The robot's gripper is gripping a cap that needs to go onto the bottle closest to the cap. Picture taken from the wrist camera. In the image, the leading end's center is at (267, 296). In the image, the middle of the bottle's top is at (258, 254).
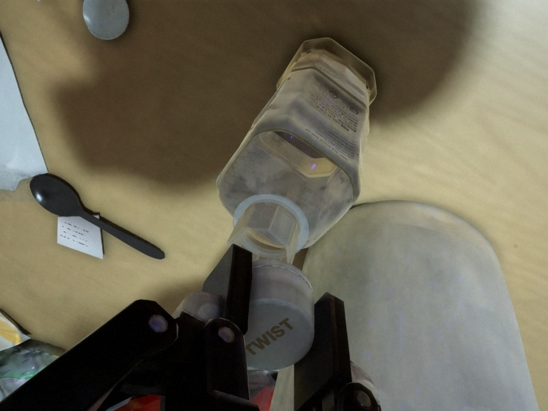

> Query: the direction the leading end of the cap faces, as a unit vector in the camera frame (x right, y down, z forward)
[-0.02, -0.46, 0.89]
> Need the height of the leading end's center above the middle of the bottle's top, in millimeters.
22.6
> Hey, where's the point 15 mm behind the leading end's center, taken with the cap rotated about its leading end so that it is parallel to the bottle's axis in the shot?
(258, 325)
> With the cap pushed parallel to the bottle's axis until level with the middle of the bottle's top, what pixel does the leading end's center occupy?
(280, 259)
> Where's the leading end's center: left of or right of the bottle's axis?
right
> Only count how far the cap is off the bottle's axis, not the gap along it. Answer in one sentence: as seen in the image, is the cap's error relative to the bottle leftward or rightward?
Its error is rightward.
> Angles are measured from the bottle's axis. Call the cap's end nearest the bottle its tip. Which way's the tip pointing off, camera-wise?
Away from the camera.
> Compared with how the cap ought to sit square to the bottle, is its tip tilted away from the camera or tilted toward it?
Away from the camera
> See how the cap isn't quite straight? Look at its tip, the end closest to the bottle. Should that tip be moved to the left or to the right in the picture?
Right
